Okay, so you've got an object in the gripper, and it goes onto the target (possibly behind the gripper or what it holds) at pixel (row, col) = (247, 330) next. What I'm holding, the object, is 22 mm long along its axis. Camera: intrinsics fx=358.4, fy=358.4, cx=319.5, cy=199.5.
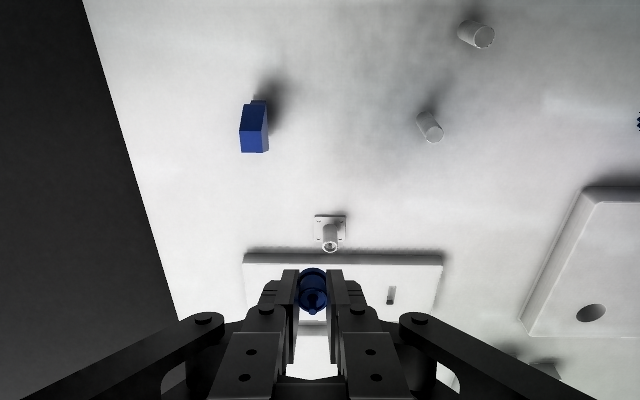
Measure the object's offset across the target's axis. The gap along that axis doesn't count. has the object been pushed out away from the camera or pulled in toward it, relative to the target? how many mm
pulled in toward the camera, 3 mm

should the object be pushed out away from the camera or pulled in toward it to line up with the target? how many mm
pushed out away from the camera, 3 mm

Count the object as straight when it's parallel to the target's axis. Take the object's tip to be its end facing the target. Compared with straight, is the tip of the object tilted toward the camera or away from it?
The tip is tilted 10° away from the camera.

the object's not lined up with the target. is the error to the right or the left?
to the left

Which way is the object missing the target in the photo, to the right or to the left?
It's missing it to the left.

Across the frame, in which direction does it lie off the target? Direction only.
left
